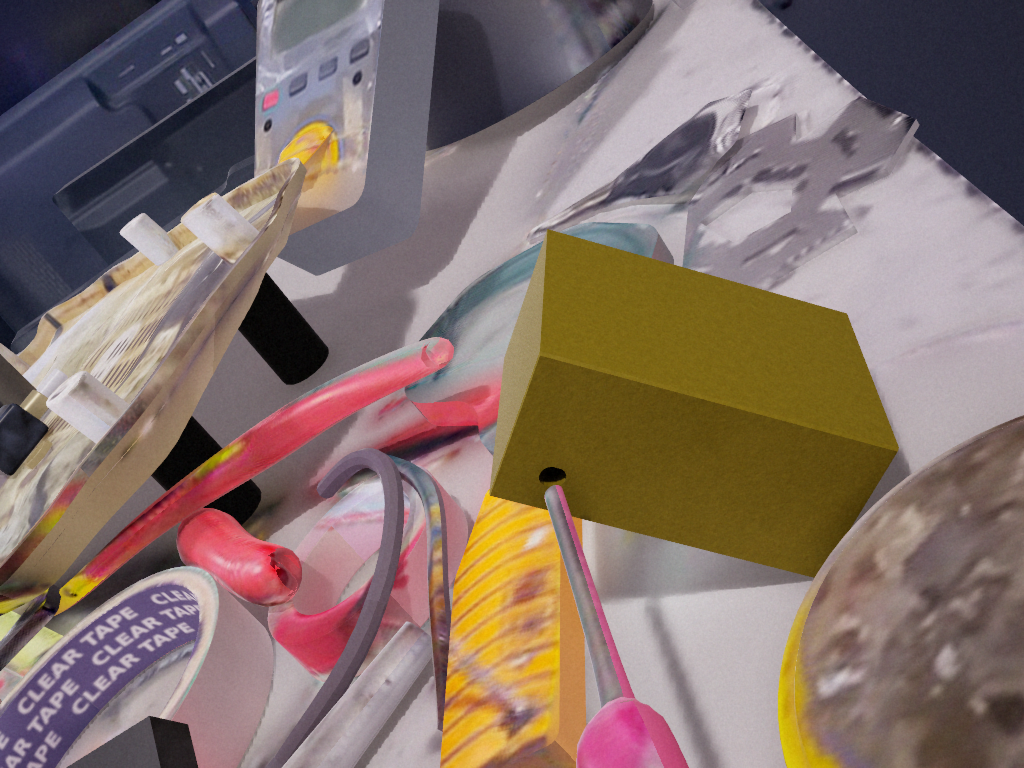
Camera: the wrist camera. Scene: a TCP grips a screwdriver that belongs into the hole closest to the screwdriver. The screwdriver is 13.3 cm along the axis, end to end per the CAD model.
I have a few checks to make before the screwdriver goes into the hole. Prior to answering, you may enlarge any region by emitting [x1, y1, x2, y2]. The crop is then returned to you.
[450, 430, 630, 610]
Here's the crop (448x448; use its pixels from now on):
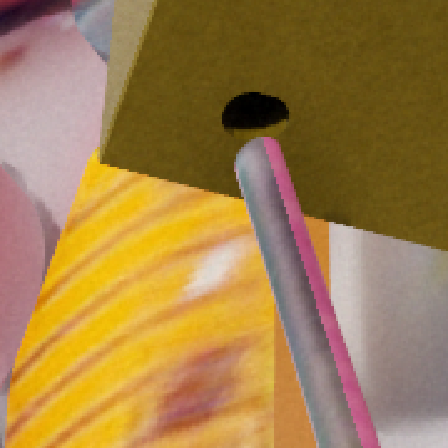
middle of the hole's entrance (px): (255, 117)
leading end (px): (257, 157)
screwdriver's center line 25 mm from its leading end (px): (334, 373)
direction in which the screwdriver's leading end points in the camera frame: [-0.18, -0.49, 0.85]
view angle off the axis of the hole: 39°
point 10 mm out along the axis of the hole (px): (252, 203)
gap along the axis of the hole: 0.0051 m
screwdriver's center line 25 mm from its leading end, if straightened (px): (248, 395)
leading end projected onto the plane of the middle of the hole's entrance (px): (258, 114)
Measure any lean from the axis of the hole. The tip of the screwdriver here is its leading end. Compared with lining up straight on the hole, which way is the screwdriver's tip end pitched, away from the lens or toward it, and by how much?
Away from the lens, 4°
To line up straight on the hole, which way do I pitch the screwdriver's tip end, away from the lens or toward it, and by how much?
Toward the lens, 4°
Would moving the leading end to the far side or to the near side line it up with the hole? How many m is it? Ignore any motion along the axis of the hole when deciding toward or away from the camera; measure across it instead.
far side, 0.0003 m
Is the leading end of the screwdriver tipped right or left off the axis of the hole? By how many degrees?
left, 13°
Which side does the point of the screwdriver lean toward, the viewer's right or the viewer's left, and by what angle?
The viewer's left, 13°
